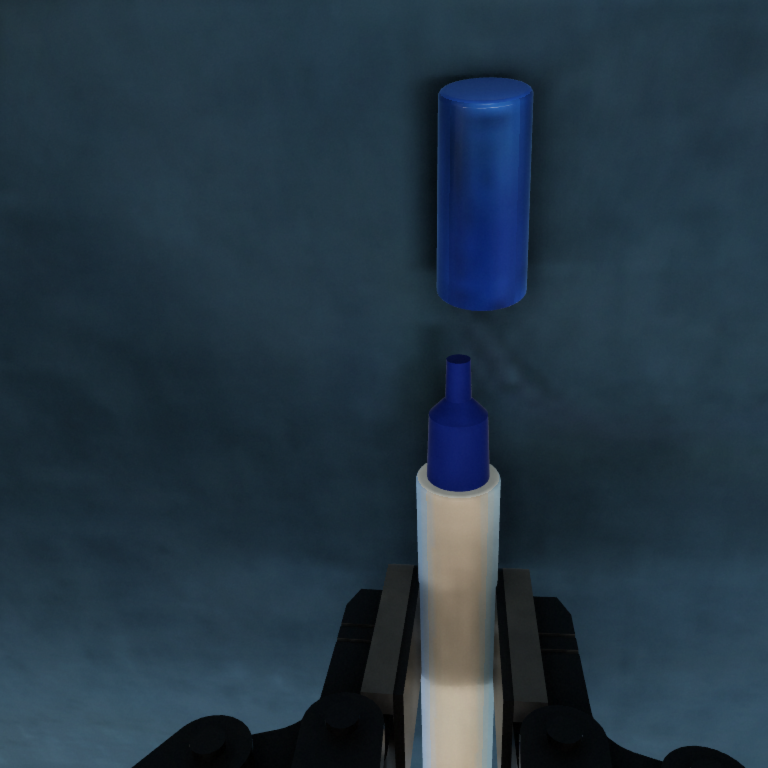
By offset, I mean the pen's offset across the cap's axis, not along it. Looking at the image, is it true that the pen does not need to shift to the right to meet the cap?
No
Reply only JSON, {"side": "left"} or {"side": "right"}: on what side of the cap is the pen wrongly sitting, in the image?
{"side": "left"}
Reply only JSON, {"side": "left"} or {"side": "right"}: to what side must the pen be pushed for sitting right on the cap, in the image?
{"side": "right"}
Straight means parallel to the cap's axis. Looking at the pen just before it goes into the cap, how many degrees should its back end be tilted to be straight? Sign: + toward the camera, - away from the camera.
-11°
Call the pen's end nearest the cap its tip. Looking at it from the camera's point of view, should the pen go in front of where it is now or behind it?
behind
